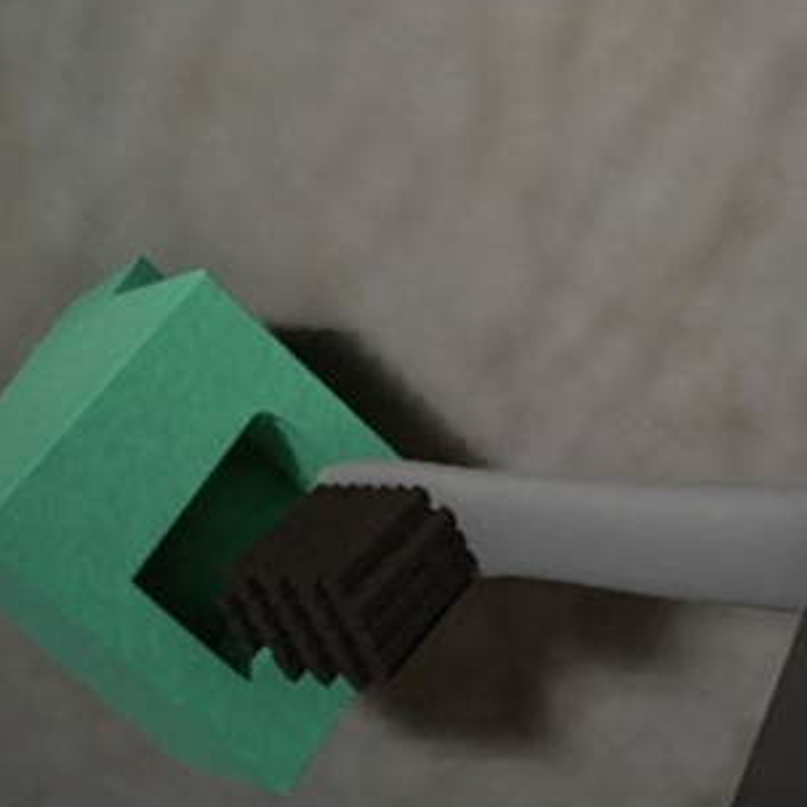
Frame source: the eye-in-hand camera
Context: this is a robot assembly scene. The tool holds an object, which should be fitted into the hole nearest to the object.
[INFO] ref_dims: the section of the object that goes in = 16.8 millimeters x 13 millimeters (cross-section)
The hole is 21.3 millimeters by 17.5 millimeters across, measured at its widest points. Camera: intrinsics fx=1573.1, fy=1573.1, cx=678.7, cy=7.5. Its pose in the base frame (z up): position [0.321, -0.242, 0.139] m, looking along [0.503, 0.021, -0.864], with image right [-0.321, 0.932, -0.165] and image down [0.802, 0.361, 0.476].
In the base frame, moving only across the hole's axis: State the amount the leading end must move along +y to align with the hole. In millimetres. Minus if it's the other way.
1.2
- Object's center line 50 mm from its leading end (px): (701, 590)

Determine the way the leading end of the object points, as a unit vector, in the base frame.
[0.69, -0.66, -0.31]
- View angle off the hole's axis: 24°

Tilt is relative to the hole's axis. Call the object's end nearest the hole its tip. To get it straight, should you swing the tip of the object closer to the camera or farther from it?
farther

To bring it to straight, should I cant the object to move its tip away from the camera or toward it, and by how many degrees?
Tip away from the camera, 14°

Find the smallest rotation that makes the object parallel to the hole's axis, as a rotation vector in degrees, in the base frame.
[8, 4, 11]
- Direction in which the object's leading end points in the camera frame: [-0.78, 0.17, 0.60]
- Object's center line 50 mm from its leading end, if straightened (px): (582, 579)

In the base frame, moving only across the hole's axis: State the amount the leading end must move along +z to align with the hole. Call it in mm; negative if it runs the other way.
-2.7
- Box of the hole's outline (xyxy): [124, 399, 382, 688]
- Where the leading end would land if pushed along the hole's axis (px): (237, 561)

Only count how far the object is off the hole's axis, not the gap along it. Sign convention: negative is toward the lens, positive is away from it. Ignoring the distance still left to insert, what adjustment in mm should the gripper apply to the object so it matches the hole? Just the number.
2.2

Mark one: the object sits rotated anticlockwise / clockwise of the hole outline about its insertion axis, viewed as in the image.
clockwise

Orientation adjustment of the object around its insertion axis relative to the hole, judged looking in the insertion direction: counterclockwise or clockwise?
counterclockwise

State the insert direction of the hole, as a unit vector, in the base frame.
[0.77, -0.47, -0.43]
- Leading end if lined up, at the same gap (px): (305, 541)
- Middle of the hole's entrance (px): (260, 539)
